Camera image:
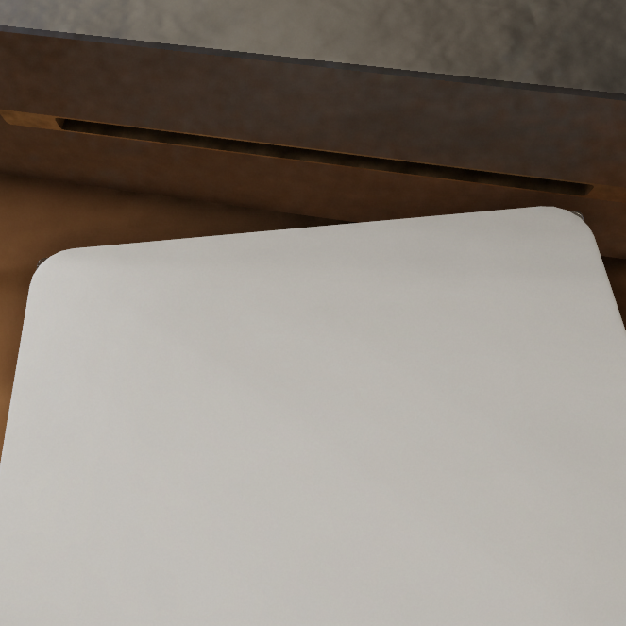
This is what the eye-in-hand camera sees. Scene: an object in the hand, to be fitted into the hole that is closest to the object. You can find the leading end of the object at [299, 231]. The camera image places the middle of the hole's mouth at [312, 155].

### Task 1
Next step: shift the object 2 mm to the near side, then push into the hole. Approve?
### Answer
No. Swing the object's back end 11 degrees left and 10 degrees to the far side, pivoting on its leading end. Turn it 4 degrees clockwise, as seen from its back end. Then make that move, and guide it straight in.
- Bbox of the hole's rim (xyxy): [53, 117, 595, 196]
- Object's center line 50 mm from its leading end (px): [326, 609]
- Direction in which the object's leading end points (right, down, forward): [-0.03, -0.86, 0.50]
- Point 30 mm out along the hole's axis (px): [279, 346]
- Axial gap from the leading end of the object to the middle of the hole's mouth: 12 mm
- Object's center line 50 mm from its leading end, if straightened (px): [237, 599]
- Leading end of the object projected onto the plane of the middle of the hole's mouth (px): [311, 162]
